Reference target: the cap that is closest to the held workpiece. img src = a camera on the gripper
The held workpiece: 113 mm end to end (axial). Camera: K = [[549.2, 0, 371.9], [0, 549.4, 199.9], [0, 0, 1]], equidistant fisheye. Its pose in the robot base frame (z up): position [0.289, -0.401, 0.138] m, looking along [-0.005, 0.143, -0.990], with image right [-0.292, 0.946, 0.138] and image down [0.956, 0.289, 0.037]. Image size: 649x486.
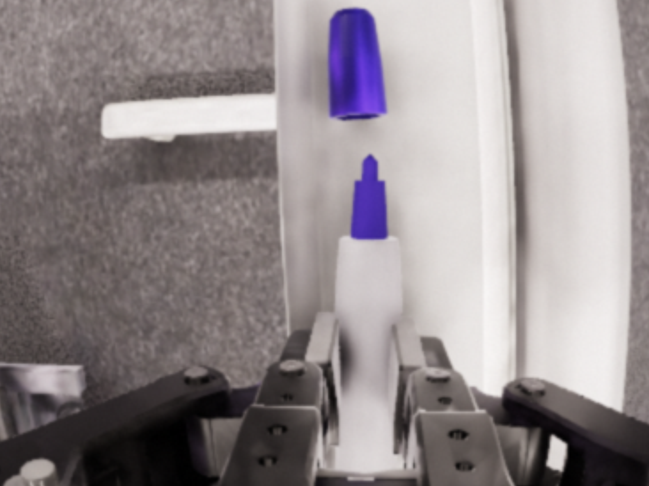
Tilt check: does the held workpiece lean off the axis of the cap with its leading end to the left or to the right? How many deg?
right, 4.8°
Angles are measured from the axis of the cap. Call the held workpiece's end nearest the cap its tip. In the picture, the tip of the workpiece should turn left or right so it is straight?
left
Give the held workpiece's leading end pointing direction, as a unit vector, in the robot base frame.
[-0.96, -0.28, 0.01]
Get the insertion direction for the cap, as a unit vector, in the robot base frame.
[-0.93, -0.36, 0.00]
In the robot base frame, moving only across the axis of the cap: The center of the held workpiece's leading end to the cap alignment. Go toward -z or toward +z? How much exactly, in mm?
Can't tell exactly from this view: probably between 6.0 mm -z and 6.0 mm +z. A closer look or another angle would help.
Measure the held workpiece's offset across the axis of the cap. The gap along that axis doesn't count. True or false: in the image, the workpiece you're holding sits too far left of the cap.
False
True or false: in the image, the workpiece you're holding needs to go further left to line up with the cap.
True
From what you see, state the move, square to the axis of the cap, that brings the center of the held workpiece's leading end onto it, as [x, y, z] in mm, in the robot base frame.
[0.9, -2.2, -0.3]
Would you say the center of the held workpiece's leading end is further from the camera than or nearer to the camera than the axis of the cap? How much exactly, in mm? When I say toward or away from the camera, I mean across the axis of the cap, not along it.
Can't tell exactly from this view: somewhere between 6.0 mm nearer and 12.0 mm further. I'd look again from closer, or from another side.
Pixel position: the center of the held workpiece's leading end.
(370, 153)
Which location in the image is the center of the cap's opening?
(358, 117)
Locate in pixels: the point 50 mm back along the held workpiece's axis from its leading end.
(367, 340)
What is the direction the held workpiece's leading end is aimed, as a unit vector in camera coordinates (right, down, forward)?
[0.01, -1.00, -0.05]
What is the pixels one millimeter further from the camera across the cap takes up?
0.4
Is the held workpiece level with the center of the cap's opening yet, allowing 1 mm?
no
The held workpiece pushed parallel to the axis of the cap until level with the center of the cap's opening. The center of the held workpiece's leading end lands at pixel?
(367, 116)
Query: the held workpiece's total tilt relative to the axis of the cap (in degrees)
4.8°
